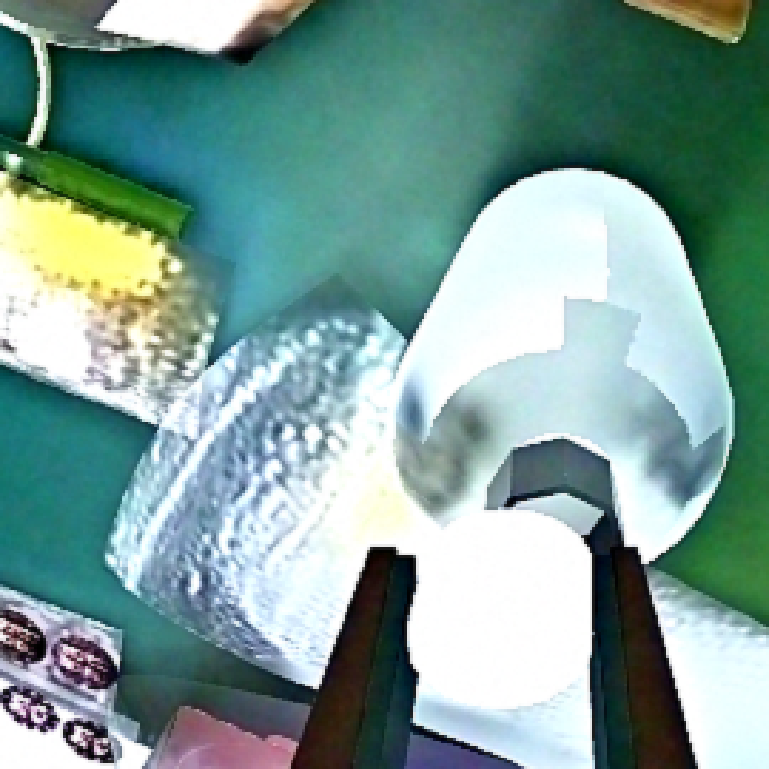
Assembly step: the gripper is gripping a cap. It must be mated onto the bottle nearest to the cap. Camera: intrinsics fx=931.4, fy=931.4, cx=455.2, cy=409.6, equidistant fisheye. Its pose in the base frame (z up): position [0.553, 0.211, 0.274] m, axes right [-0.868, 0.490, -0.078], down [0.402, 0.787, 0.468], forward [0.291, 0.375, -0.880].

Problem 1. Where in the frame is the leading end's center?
[508, 573]
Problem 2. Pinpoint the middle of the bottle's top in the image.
[555, 544]
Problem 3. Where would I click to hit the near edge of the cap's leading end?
[507, 508]
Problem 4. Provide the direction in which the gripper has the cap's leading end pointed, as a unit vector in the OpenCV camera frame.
[0.07, -0.57, 0.82]
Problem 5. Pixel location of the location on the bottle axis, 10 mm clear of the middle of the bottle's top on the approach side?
[556, 583]
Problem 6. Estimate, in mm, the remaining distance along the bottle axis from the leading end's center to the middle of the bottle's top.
2.7 mm
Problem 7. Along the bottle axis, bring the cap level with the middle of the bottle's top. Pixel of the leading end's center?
[508, 563]
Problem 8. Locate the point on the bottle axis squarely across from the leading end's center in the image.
[555, 554]
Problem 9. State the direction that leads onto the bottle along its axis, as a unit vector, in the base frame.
[0.00, 0.00, -1.00]
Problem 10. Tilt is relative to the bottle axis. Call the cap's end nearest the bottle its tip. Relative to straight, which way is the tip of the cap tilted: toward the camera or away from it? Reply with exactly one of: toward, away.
toward
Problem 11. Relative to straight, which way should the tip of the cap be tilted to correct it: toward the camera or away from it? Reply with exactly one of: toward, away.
away
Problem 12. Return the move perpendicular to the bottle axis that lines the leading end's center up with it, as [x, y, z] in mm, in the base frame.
[-8.6, 0.0, 0.0]
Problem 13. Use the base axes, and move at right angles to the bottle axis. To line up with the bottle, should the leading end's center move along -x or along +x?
-x
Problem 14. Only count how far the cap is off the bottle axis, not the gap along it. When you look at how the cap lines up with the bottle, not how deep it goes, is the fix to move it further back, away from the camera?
No
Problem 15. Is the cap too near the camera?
No
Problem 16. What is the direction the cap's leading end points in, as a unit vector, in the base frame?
[-0.05, -0.10, -0.99]
